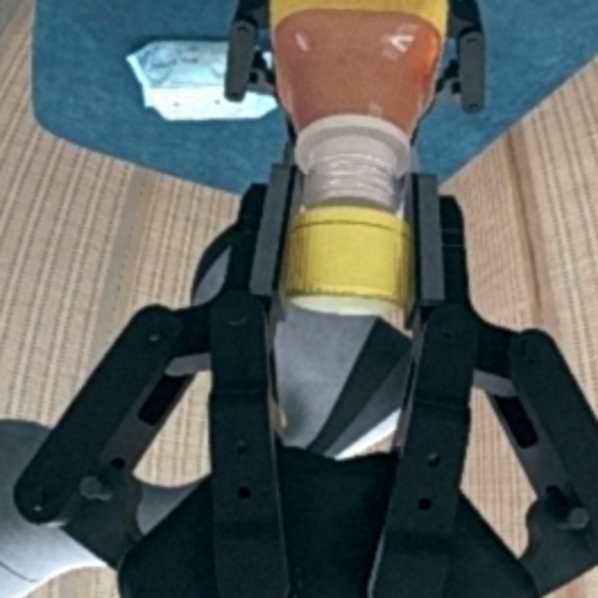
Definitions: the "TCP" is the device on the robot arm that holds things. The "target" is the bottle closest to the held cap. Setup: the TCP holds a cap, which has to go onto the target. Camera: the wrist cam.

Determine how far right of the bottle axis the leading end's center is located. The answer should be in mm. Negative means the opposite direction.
0.1
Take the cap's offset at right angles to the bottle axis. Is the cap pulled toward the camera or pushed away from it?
pulled
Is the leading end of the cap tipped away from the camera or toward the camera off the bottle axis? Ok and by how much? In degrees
toward, 8 degrees
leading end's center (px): (350, 225)
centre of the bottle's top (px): (350, 218)
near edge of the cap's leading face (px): (351, 205)
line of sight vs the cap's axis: 72 degrees
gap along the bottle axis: 3.4 mm
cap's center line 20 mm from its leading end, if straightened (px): (348, 298)
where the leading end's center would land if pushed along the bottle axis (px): (351, 214)
